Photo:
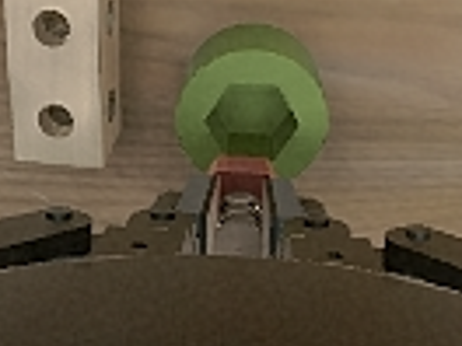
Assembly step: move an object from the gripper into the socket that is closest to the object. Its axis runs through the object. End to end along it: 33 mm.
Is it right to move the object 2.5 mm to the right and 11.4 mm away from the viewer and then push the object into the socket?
Not yet. That move goes the wrong way. Swing the object's rear end 7.4 deg away from the viewer, pivoting on its leading end. Shift the object 2.5 mm to the right and 11.4 mm toward the viewer. Then guide it straight in.
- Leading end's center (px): (240,194)
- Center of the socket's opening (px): (251,123)
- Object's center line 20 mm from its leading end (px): (238,224)
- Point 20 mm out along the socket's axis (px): (251,153)
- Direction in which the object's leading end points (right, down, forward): [0.04, -0.13, 0.99]
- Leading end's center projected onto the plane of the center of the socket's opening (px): (242,156)
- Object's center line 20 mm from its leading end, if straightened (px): (238,233)
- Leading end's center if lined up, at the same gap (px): (251,157)
